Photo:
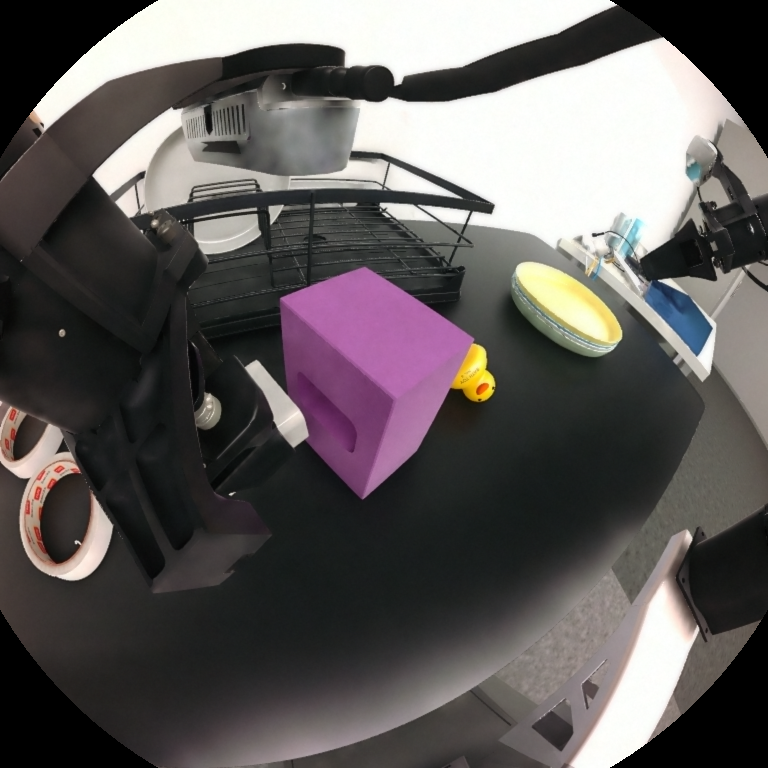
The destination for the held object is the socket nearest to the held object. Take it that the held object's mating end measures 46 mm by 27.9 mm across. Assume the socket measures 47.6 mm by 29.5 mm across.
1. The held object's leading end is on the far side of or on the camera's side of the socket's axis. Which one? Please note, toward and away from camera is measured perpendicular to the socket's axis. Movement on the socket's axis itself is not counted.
Far side

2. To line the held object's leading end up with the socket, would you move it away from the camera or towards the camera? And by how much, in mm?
Towards, 5.2 mm

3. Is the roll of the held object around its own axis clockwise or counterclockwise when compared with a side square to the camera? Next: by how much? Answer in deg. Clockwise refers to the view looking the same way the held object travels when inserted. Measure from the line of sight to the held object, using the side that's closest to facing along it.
Counterclockwise, 34 degrees

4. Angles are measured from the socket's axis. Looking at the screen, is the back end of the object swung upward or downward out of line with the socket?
downward

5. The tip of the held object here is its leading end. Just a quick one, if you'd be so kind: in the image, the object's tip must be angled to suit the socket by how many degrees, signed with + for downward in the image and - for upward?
+2°

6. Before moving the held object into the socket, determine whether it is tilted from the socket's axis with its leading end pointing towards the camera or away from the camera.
Towards
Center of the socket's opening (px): (324, 412)
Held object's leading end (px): (281, 398)
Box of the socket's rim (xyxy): [297, 372, 356, 452]
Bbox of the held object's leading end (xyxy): [254, 355, 310, 440]
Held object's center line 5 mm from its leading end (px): (273, 403)
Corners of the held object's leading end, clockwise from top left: (254, 355), (303, 413), (310, 440), (264, 386)
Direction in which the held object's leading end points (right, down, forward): [0.71, -0.53, 0.47]
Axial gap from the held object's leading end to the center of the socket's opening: 14.4 mm
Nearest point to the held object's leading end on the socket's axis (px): (303, 427)
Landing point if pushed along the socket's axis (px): (303, 384)
